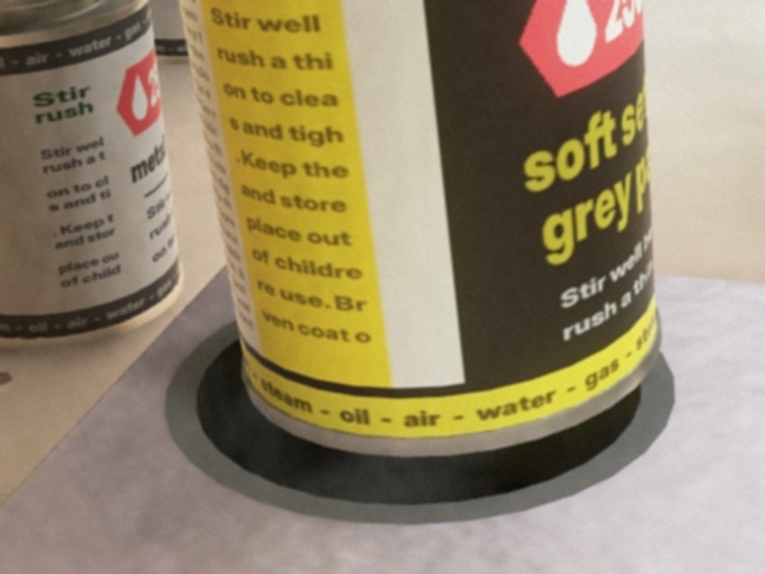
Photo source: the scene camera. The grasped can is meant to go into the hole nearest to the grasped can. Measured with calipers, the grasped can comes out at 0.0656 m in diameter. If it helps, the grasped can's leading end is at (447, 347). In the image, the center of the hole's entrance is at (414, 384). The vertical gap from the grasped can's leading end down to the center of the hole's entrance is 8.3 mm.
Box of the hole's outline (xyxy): [196, 288, 640, 503]
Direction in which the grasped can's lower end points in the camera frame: [0.17, 0.86, 0.48]
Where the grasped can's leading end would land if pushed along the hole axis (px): (449, 392)
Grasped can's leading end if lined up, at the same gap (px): (412, 339)

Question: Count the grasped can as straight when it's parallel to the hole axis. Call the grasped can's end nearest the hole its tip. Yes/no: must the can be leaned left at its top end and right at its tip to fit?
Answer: no

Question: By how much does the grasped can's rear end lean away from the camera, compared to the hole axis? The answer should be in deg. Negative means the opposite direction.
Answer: 0

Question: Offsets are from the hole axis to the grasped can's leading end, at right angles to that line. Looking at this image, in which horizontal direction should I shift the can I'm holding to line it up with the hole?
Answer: To the left.

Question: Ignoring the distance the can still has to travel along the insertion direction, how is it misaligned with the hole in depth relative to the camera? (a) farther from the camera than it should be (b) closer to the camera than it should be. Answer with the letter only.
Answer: b

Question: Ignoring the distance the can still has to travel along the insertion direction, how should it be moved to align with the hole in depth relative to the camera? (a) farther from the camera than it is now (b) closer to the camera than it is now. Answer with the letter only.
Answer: a
